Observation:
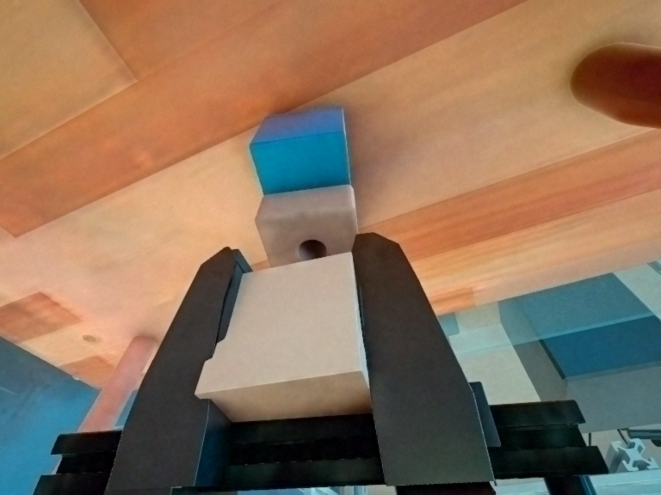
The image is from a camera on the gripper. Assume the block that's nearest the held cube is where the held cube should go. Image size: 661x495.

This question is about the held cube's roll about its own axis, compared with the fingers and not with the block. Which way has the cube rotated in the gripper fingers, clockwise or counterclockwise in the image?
Counterclockwise
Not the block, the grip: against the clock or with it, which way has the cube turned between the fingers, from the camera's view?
against
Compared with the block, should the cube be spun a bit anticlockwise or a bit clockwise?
clockwise
